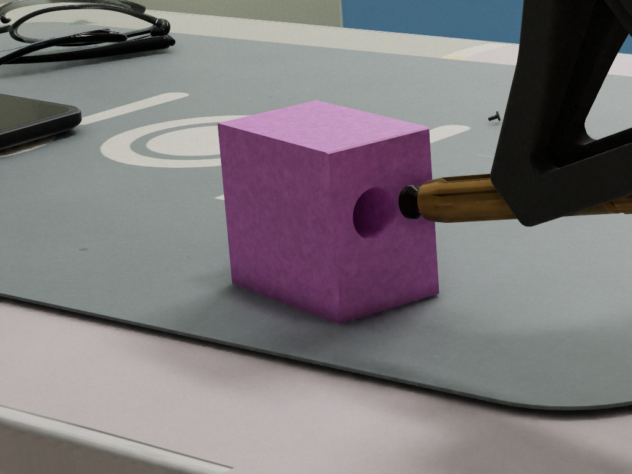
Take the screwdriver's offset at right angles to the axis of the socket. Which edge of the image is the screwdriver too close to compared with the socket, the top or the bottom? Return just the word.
top

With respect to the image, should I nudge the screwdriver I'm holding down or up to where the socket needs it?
down

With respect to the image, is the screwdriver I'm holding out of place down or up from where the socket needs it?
up

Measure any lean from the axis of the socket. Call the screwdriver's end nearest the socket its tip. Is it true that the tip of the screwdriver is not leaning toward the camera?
No

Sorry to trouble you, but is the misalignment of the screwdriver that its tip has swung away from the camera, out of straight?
No

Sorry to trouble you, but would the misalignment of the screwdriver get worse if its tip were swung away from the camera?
No

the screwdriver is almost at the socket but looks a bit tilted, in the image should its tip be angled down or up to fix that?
its tip should be angled up.

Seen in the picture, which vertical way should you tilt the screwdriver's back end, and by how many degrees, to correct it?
Down, 14°
